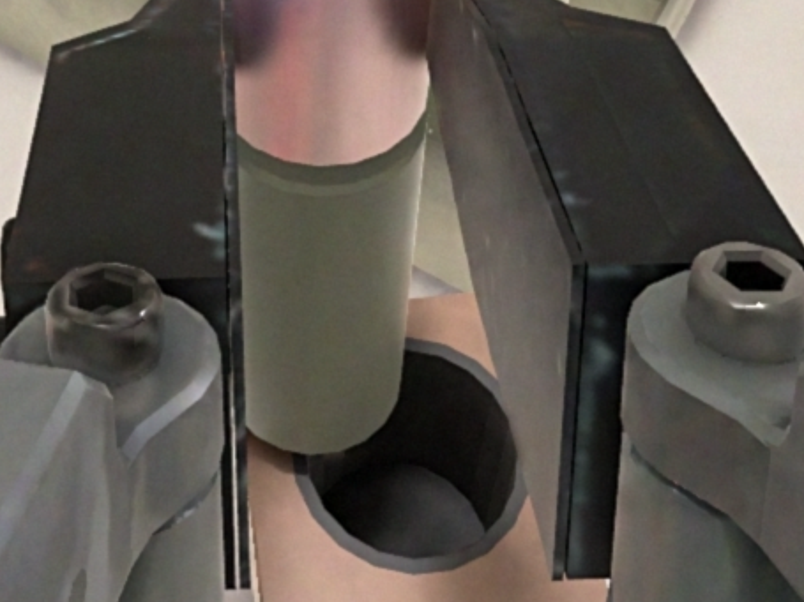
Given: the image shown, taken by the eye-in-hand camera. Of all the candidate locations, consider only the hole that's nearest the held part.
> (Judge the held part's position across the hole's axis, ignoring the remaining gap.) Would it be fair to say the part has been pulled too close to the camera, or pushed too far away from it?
pushed

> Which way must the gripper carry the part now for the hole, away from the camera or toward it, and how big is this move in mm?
Toward the camera, 5.6 mm.

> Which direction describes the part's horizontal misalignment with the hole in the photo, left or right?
Left

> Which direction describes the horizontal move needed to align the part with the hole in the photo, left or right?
Right

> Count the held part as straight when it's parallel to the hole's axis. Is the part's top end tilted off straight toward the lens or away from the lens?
Away from the lens, 6 degrees.

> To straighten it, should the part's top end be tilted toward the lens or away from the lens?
Toward the lens, 6 degrees.

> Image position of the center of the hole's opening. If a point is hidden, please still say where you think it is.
(410, 449)

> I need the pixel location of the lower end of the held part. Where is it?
(311, 380)

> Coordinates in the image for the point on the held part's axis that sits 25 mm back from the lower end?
(315, 249)

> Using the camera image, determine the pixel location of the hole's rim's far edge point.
(415, 350)

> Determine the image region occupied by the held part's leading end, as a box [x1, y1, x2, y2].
[227, 307, 396, 459]

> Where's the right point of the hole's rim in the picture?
(517, 461)

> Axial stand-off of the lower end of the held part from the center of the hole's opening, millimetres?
2.6 mm

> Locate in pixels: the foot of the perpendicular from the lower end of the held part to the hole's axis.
(411, 440)

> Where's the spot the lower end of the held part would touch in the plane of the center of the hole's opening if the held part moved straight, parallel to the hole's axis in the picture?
(311, 390)
